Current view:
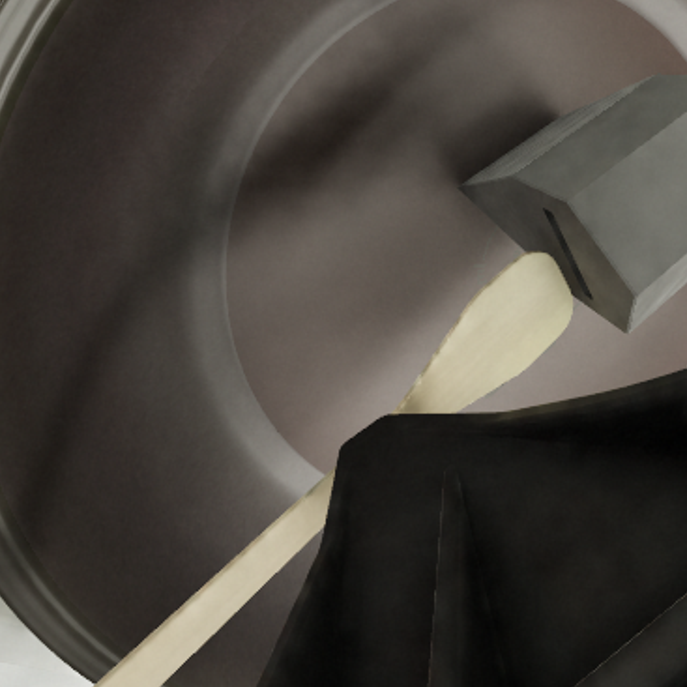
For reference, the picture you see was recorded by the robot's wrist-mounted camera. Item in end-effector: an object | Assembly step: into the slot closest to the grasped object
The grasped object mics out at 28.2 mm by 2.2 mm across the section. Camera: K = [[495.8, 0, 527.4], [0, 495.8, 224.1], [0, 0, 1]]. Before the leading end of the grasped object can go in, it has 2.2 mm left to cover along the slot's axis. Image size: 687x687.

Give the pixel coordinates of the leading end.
(562, 276)
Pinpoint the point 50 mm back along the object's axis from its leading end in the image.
(415, 415)
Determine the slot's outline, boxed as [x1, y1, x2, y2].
[541, 206, 594, 301]
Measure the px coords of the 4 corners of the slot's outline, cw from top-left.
(541, 206), (551, 211), (594, 301), (584, 294)
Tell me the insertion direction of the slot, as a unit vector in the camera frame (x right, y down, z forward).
[0.77, -0.58, 0.26]
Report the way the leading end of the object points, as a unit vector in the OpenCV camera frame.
[0.71, -0.60, 0.37]
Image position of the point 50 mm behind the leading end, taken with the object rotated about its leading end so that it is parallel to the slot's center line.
(406, 401)
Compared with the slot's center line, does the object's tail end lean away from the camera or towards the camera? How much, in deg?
Towards, 6 deg
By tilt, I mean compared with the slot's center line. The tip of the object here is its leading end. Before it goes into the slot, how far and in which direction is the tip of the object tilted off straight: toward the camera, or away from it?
6° away from the camera
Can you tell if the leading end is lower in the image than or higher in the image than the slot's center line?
Lower
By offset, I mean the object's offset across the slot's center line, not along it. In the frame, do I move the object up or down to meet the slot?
up
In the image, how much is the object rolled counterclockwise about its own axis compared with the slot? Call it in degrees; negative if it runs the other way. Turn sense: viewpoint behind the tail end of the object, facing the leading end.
1
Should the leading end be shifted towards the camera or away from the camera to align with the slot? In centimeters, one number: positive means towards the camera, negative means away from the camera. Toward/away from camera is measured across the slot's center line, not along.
0.97
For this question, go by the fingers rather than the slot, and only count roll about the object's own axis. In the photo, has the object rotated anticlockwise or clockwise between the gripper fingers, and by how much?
It has rotated 6° clockwise between the fingers.
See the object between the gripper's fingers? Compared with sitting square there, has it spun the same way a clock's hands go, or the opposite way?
It has spun the same way as a clock's hands, by 6°.
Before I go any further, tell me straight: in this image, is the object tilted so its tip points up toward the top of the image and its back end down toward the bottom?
Yes
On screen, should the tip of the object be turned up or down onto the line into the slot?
down
